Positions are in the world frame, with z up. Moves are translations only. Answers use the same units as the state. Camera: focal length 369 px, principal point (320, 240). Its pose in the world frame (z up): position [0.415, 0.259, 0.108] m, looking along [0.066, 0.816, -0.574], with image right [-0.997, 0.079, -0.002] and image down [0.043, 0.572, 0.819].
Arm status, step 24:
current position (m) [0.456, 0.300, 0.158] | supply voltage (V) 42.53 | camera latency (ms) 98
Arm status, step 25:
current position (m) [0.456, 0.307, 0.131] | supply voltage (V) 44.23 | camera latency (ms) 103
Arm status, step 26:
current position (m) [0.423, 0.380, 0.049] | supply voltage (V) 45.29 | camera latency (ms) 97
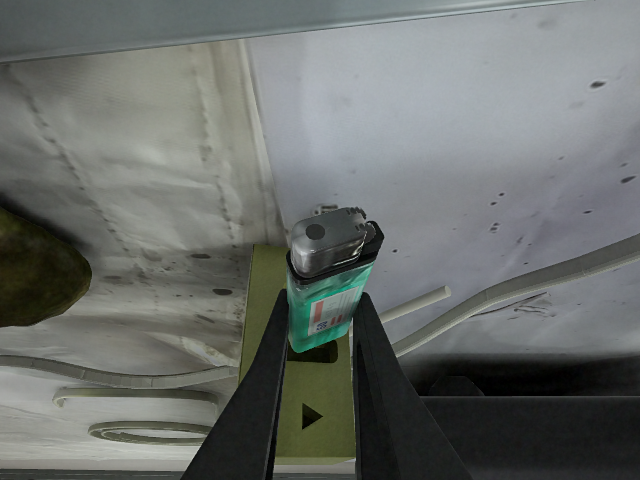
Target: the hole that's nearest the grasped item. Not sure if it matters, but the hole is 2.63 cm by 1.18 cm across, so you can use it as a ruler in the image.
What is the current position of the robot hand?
[0.423, 0.380, 0.049]
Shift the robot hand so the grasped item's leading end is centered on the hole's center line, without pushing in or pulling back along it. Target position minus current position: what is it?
[0.000, 0.000, 0.002]
